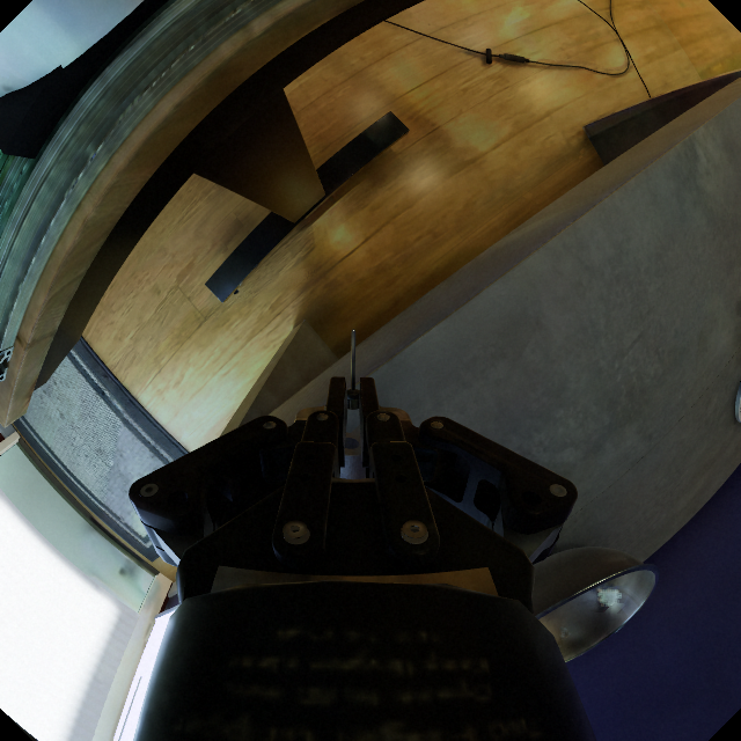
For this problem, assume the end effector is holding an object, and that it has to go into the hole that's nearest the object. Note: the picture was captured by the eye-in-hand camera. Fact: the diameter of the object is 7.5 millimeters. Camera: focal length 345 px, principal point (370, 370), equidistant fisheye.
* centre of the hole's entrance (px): (349, 443)
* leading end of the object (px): (352, 406)
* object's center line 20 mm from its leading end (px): (353, 368)
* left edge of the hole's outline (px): (338, 441)
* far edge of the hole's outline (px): (349, 437)
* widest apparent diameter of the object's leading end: 15 px
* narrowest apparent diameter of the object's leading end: 7 px
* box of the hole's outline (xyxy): [338, 437, 359, 448]
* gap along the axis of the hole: 22.5 mm
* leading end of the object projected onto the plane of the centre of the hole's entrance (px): (347, 446)
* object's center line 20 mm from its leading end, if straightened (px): (358, 368)

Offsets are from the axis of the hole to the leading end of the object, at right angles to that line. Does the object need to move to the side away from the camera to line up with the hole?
Yes

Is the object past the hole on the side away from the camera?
No

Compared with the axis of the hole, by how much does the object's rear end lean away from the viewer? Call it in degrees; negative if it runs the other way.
-2

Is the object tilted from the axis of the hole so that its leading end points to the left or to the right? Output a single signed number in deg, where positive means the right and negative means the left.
7

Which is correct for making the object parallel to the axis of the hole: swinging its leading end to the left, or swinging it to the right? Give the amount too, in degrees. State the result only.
7° left
